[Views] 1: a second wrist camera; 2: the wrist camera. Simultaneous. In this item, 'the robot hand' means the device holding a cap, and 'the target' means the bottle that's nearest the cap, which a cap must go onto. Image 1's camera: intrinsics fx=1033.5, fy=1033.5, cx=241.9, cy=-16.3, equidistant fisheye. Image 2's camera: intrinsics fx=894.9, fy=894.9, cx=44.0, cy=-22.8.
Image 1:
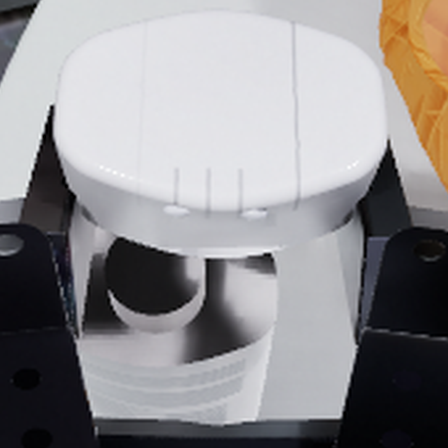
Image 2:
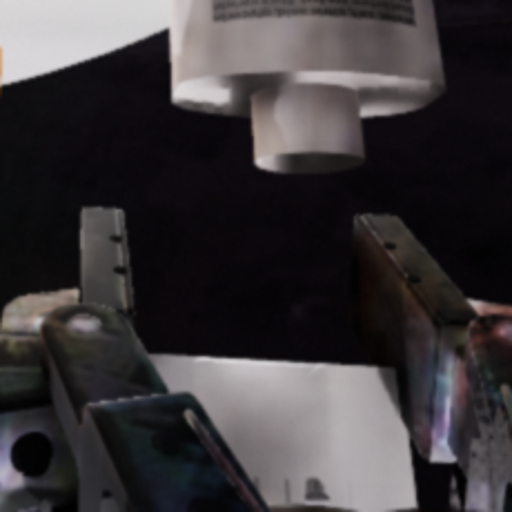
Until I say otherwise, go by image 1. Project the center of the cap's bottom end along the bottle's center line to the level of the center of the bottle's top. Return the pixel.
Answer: (216, 238)

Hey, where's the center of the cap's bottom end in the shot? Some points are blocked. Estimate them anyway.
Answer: (217, 164)

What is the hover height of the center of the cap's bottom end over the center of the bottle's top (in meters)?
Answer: 0.0313 m

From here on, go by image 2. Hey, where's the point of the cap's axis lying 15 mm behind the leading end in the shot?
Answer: (253, 466)

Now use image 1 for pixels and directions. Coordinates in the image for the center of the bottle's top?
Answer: (154, 267)

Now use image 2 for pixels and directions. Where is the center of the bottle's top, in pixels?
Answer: (309, 163)

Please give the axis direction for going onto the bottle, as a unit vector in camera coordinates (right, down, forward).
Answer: [0.03, -0.92, 0.40]

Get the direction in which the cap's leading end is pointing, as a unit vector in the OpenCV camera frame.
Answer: [0.05, -0.91, 0.42]

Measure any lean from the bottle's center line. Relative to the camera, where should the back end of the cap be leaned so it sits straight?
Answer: Away from the camera

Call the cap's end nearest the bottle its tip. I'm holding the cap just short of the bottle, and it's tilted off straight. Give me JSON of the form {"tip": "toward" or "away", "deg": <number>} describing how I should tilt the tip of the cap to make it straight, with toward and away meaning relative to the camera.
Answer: {"tip": "toward", "deg": 2}

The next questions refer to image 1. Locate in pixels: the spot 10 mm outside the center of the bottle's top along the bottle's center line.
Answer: (151, 248)

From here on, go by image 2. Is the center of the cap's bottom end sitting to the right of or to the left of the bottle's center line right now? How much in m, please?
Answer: left, 0.0121 m

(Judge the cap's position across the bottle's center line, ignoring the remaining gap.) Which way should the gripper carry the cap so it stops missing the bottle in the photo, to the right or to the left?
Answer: It should carry it to the right.

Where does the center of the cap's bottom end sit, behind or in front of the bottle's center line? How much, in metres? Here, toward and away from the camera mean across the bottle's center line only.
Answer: behind, 0.0034 m

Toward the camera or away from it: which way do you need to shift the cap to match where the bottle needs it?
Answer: Toward

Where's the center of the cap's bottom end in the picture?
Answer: (249, 361)

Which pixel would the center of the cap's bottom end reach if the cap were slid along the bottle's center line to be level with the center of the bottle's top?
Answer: (238, 168)

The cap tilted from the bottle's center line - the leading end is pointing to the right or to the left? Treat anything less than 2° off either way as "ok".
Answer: ok

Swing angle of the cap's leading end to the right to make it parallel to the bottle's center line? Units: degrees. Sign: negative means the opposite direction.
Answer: -1

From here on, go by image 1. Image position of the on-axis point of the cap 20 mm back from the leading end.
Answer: (222, 104)

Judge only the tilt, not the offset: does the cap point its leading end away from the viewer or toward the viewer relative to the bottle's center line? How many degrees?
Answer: away, 2°
